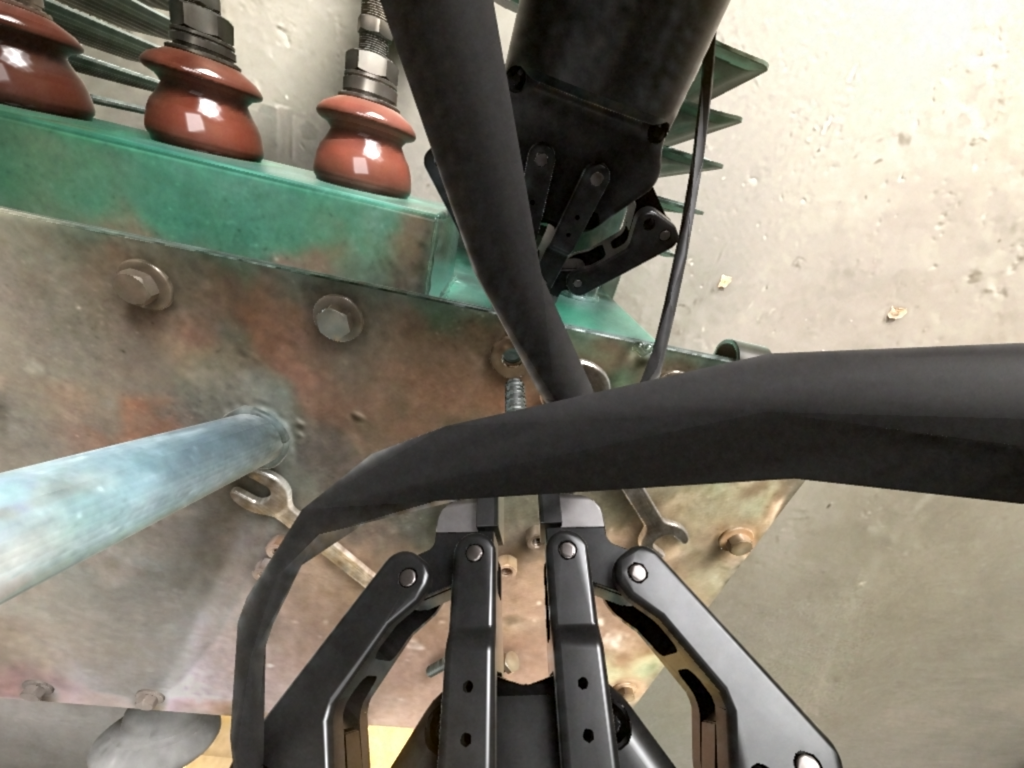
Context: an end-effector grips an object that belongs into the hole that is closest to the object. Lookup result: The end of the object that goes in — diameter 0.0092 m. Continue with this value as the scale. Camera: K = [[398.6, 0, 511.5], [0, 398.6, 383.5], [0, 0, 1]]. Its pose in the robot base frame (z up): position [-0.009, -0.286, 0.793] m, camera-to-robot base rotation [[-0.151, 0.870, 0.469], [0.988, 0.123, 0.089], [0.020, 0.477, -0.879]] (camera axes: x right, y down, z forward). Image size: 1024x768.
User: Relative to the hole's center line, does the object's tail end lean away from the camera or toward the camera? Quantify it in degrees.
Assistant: Away, 3°

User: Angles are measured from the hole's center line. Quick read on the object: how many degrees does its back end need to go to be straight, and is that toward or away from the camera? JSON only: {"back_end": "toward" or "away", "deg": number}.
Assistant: {"back_end": "toward", "deg": 3}

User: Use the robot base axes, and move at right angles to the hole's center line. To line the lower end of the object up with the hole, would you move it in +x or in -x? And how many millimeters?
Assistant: -x, 2 mm

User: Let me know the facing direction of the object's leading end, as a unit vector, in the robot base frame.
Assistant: [-0.05, -0.01, -1.00]

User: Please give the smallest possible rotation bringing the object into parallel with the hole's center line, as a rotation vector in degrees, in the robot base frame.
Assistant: [0, -3, 0]

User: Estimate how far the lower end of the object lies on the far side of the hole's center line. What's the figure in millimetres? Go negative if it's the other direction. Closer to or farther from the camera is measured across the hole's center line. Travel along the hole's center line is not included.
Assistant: 2

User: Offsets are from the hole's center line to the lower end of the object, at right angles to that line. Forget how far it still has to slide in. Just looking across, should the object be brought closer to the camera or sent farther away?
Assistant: closer

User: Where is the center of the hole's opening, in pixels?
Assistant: (512, 358)

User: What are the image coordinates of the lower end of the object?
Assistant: (514, 385)

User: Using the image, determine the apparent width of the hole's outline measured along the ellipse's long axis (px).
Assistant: 21 px

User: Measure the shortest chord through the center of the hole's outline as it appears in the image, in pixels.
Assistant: 19 px

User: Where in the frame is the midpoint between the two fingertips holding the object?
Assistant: (517, 433)

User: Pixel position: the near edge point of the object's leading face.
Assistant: (514, 377)

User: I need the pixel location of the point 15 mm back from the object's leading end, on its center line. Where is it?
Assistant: (515, 403)

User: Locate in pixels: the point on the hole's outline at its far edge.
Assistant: (513, 368)

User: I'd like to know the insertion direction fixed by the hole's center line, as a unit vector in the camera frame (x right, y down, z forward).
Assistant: [-0.02, -0.48, 0.88]

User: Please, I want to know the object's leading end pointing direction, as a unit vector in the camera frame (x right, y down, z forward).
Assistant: [-0.02, -0.52, 0.86]

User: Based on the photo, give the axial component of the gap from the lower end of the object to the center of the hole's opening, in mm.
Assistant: 27 mm

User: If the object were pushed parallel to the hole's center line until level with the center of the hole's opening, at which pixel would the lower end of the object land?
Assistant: (513, 361)
